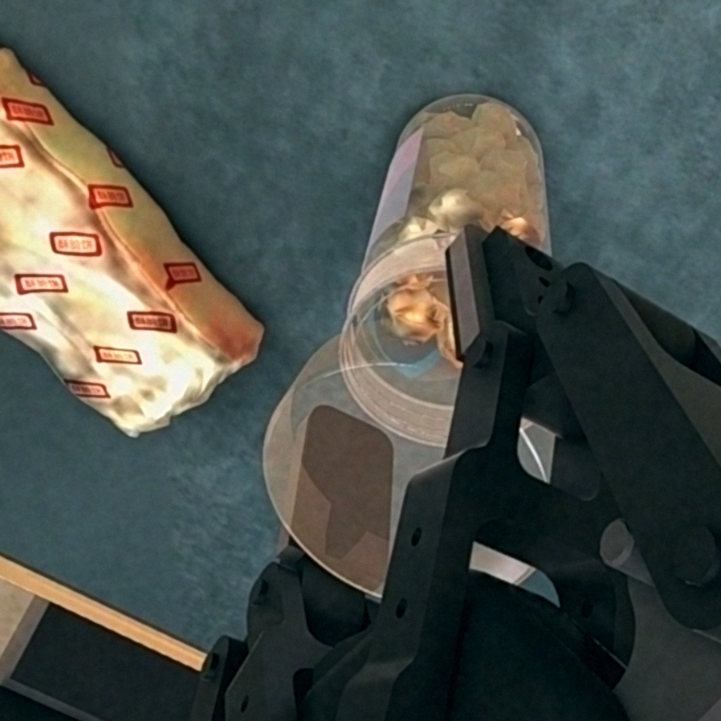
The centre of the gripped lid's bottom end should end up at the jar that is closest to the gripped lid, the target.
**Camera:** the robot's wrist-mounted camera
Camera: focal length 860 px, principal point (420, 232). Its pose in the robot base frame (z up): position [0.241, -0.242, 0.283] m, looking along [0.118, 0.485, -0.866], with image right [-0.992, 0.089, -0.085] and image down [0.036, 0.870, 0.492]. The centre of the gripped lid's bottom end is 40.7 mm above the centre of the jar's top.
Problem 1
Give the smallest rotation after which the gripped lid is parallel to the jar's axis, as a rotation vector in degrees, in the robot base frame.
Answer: [-6, -8, 0]

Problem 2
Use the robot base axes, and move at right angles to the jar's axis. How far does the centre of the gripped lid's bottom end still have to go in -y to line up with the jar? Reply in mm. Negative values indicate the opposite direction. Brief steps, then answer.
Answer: Move right ≈ 4.2 mm, along [-0.99, 0.16, 0.00]
Move away from the camera ≈ 12.4 mm, along [0.16, 0.99, 0.00]
y: 4.2 × 0.16 + 12.4 × 0.99 = 12.9 mm
Answer: -12.9

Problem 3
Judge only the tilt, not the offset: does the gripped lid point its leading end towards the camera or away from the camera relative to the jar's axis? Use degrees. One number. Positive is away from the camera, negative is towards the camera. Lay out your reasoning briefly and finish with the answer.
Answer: Leading end at (423, 442)
10 mm back along its center line: (410, 475)
If it were straight, that would be at (419, 481)
The difference has a component of 3.5 px towards the camera
At about 3.96 px/mm, that's 3.5 / 3.96 = 0.9 mm
Its back end leans asin(0.9 / 10) = 5° that way, so its leading end points away from the camera
Answer: +5

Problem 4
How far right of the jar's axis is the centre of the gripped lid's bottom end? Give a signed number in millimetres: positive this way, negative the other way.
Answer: -4.2

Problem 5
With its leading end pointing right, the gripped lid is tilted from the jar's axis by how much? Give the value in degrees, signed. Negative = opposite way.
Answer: +9

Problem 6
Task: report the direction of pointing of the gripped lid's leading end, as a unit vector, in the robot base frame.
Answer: [-0.14, 0.11, -0.98]

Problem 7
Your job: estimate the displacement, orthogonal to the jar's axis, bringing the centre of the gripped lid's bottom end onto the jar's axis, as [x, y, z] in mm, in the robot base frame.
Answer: [-2.2, 12.9, 0.0]

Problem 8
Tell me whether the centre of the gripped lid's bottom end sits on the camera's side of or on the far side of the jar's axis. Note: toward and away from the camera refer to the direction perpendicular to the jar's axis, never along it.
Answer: camera's side
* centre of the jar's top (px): (451, 363)
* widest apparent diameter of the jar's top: 226 px
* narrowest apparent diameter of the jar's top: 179 px
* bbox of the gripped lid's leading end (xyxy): [291, 318, 566, 552]
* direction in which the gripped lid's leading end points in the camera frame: [0.23, -0.39, 0.89]
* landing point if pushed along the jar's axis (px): (437, 320)
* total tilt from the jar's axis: 10 degrees
